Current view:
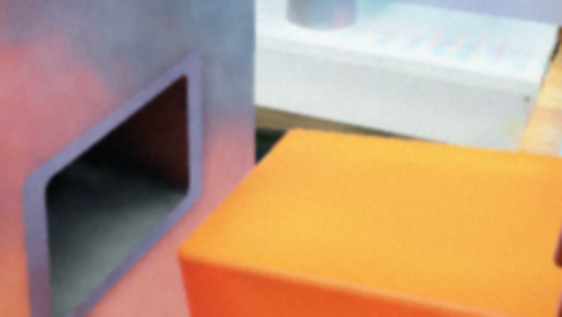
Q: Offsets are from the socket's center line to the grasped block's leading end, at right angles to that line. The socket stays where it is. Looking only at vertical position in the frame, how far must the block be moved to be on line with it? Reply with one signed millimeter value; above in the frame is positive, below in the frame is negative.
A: +1.4 mm
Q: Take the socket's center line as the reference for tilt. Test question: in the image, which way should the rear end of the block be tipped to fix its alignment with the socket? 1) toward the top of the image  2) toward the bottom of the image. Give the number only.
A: 2
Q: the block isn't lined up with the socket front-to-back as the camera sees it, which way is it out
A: back, away from the camera
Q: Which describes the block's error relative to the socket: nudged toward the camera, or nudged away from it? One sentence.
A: It's nudged away from the camera.
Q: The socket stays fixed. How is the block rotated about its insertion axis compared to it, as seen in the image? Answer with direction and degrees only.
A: counterclockwise 3 degrees
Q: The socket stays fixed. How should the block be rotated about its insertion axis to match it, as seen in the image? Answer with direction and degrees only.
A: clockwise 3 degrees
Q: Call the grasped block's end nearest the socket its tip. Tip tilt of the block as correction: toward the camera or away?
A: As correction, the tip should be tilted 8° toward the camera.
